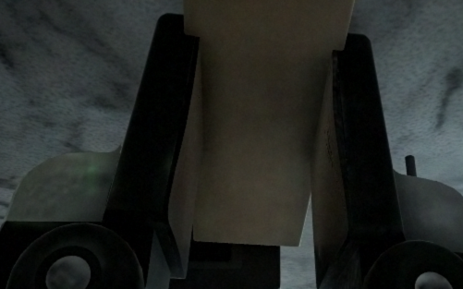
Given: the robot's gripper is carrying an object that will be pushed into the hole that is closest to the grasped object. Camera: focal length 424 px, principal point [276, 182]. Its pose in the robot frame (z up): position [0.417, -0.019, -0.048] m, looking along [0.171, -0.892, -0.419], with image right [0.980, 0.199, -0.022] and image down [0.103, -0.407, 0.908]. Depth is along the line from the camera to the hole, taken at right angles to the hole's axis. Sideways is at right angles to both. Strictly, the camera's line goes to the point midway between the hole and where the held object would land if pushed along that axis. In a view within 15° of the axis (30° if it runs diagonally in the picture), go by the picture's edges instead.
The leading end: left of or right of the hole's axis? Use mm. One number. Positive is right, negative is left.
15.8

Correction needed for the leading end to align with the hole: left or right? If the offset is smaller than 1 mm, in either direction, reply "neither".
left

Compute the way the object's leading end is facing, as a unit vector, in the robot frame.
[0.09, -0.92, 0.38]

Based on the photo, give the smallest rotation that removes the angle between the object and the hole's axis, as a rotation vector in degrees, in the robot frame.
[22, 5, 6]

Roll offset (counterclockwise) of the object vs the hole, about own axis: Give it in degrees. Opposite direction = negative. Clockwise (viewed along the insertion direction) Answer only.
0

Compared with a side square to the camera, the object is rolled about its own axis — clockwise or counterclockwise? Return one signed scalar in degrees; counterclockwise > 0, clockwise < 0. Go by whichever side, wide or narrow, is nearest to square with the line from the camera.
2

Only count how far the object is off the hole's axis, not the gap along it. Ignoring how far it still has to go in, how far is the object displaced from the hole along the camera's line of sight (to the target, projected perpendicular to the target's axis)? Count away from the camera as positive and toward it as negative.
-9.2 mm

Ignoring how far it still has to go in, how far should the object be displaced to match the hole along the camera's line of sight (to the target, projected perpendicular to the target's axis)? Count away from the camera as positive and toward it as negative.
+9.2 mm

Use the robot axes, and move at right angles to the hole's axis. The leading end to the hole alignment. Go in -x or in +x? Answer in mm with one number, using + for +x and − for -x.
-17.8

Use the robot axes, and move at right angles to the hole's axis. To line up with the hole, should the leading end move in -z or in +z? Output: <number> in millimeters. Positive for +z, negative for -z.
-0.9

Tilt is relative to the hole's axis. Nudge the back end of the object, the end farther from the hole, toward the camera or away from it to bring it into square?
Toward the camera

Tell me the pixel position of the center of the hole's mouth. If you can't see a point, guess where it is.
[182, 230]

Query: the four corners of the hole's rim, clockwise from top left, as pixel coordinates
[137, 201], [233, 201], [230, 261], [128, 261]

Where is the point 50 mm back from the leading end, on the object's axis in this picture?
[266, 12]

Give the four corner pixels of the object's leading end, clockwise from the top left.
[201, 196], [297, 202], [299, 248], [193, 241]

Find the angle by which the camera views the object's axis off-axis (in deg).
42°

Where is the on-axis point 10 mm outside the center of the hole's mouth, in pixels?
[173, 217]

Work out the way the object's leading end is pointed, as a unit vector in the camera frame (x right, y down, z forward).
[-0.10, 0.73, 0.68]

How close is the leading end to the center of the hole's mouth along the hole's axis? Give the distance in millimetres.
10.8 mm

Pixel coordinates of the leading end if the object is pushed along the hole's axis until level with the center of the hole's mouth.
[251, 234]

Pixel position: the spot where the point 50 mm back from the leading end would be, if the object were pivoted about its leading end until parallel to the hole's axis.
[220, 93]

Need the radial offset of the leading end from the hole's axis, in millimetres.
18.2 mm
